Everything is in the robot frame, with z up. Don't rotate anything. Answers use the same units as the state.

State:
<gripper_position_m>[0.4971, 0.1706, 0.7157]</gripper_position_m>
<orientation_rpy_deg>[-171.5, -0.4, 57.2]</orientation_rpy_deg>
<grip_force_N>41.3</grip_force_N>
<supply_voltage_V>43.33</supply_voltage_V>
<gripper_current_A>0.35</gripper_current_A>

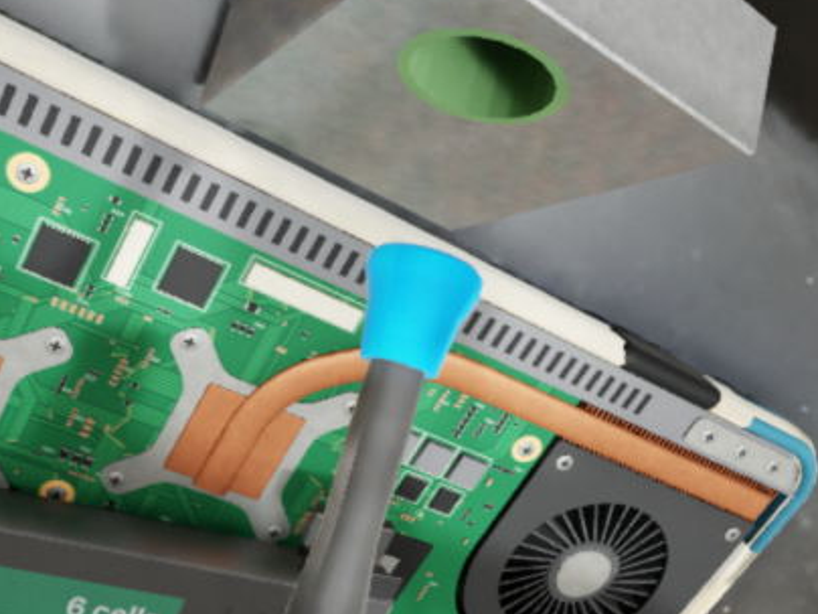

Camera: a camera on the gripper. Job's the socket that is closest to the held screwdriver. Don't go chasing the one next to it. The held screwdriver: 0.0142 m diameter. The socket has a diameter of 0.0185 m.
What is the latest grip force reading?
41.3 N
